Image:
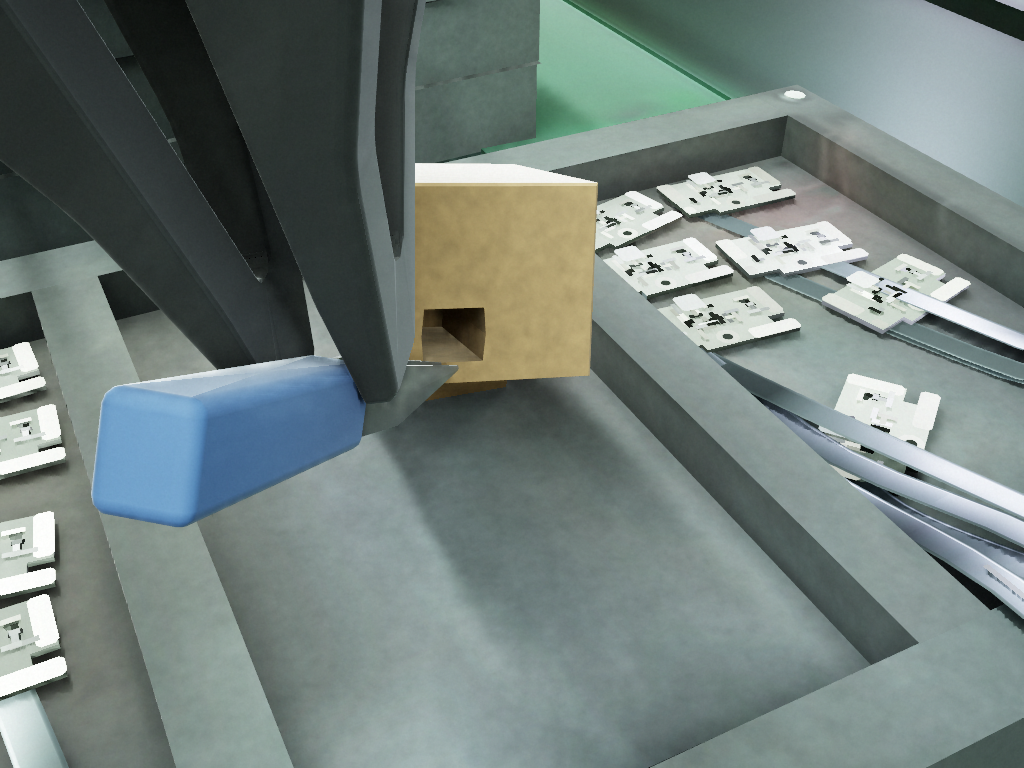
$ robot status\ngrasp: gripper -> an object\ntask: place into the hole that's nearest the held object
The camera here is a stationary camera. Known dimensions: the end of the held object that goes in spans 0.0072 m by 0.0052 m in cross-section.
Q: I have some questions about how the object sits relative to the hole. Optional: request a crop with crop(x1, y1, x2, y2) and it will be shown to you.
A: crop(330, 210, 570, 450)
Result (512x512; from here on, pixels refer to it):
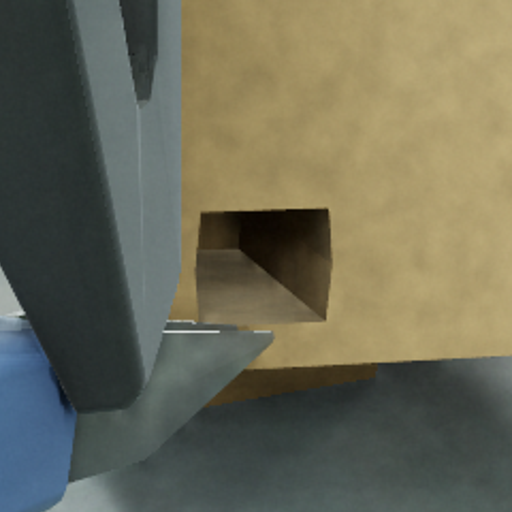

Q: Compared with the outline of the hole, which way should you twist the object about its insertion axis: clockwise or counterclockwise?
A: Twist it counterclockwise.

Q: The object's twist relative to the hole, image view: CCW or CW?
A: CW

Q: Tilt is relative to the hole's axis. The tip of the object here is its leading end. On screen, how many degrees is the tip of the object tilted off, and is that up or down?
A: 10°, down

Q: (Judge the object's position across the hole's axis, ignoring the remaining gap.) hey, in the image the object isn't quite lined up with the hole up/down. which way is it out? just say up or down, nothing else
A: down

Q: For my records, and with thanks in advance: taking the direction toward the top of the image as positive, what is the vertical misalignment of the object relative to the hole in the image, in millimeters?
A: -4.1 mm

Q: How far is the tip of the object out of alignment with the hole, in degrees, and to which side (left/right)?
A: 26 degrees, right

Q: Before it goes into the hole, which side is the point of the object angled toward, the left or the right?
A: It's angled toward the right.
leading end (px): [252, 334]
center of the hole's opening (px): [264, 267]
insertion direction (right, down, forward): [-0.30, -0.25, 0.92]
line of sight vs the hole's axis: 19 deg
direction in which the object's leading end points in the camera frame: [0.15, -0.08, 0.99]
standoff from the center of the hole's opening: 5.9 mm
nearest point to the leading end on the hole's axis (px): [282, 282]
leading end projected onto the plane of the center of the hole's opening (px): [234, 317]
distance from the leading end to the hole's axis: 4.8 mm
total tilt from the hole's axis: 28 deg
